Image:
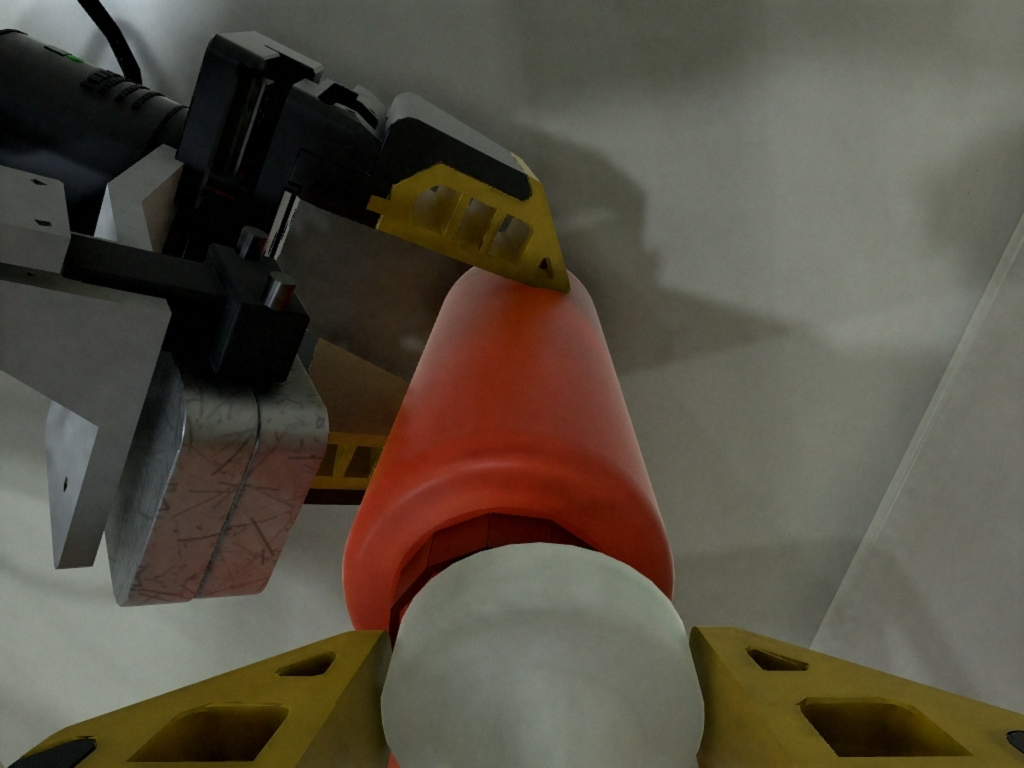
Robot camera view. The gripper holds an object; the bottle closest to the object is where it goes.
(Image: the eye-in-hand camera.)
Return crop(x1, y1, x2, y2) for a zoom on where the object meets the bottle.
crop(230, 158, 840, 768)
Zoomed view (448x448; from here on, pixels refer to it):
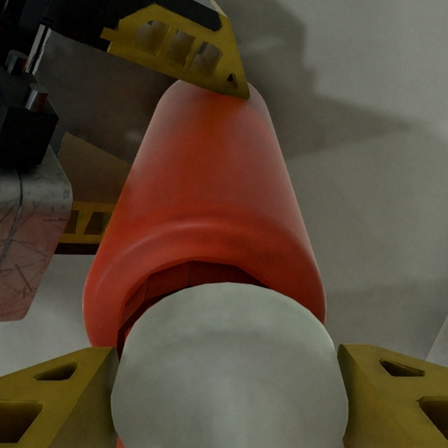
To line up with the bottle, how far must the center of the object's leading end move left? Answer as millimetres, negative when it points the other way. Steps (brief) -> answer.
Leading end at [228, 366], bottle at [201, 360]
Gap along the axis ≈ 3.3 mm
Pushed straight on, it lands at [228, 354]
Its miss has a component of 26.5 px right
Scale that way ≈ 5.11 px/mm
Offset = 26.5 / 5.11 = 5.2 mm
Answer: 5.2
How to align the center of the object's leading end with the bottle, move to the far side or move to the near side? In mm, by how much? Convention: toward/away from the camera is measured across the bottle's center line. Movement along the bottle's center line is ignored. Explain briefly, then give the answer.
Leading end at [228, 366], bottle at [201, 360]
Gap along the axis ≈ 3.3 mm
Pushed straight on, it lands at [228, 354]
Its miss has a component of 6.1 px to the near side
Scale that way ≈ 3.99 px/mm
Offset = 6.1 / 3.99 = 1.5 mm
Answer: Far side, 1.5 mm
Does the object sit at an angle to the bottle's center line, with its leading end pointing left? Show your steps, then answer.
Leading end at [228, 366]
10 mm back along its center line: [228, 410]
If it were straight, that would be at [229, 410]
The difference has a component of 1.7 px left
At about 5.84 px/mm, that's 1.7 / 5.84 = 0.3 mm
Its rear end leans asin(0.3 / 10) = 2° that way, so its leading end points right
Answer: No
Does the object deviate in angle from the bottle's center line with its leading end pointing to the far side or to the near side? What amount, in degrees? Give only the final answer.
Near side, 1 degree
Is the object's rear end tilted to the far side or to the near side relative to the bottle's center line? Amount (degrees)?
Far side, 1 degree
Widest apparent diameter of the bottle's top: 174 px
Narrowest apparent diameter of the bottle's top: 135 px
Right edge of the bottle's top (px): [290, 360]
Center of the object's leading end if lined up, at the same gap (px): [201, 372]
